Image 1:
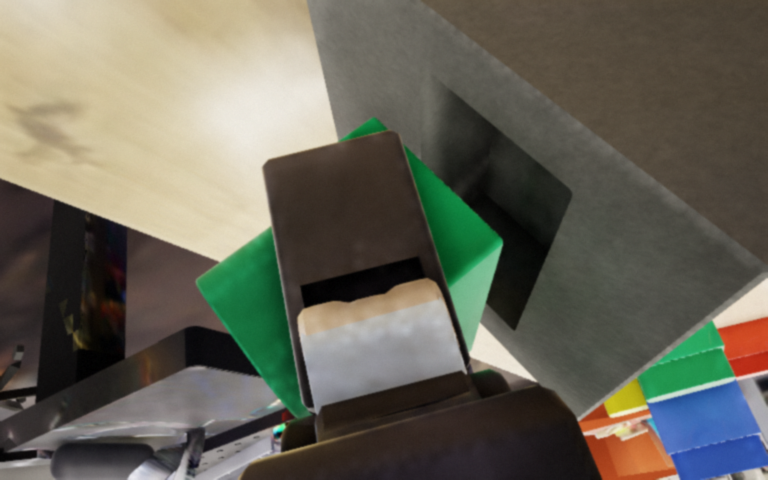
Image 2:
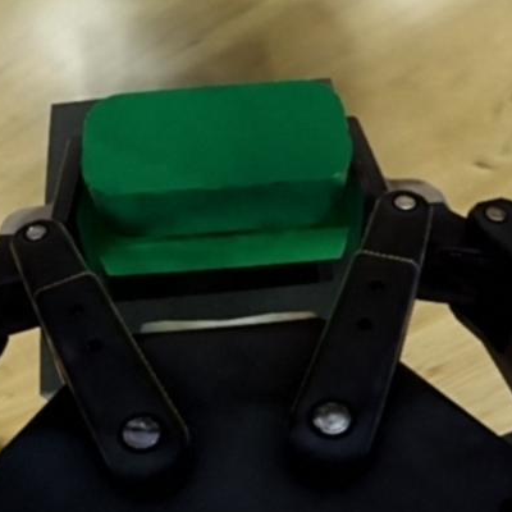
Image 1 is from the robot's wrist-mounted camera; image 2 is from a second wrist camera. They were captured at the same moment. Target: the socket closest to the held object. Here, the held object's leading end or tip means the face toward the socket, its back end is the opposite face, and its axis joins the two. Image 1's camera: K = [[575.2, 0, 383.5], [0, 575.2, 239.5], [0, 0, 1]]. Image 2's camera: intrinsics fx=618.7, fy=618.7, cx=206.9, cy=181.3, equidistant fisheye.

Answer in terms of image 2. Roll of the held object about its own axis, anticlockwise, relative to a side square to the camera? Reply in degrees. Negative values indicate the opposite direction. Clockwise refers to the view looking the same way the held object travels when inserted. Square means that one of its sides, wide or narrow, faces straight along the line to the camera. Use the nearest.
0
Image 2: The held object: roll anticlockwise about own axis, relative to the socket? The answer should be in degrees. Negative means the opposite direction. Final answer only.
-1
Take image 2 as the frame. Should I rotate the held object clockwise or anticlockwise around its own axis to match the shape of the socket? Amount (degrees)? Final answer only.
1 deg anticlockwise
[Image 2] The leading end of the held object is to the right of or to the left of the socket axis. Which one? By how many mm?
3.1 mm right
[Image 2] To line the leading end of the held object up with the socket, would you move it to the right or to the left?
left
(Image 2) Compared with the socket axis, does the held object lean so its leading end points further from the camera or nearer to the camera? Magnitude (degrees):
0 deg
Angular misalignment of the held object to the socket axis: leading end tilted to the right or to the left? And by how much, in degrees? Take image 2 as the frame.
1 deg right
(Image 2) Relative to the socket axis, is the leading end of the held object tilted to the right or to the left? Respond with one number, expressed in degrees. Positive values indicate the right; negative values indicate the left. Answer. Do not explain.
1
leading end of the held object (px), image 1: (431, 254)
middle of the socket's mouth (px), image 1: (475, 222)
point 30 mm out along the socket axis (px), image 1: (368, 307)
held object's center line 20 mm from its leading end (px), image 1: (355, 315)
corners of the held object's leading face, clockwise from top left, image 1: (372, 113), (505, 240), (471, 350), (391, 262)
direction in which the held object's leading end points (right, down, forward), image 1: [0.77, -0.59, 0.23]
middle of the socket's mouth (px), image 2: (211, 236)
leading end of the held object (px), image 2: (220, 216)
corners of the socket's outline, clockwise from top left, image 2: (97, 193), (314, 173), (334, 280), (98, 303)
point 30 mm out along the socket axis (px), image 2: (207, 184)
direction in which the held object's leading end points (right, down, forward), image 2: [0.05, 0.51, 0.86]
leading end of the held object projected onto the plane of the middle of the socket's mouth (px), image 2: (221, 237)
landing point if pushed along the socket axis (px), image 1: (478, 217)
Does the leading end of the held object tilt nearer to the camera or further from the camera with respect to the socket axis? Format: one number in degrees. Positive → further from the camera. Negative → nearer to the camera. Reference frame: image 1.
-1
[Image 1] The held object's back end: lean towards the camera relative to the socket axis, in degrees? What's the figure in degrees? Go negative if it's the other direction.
-1
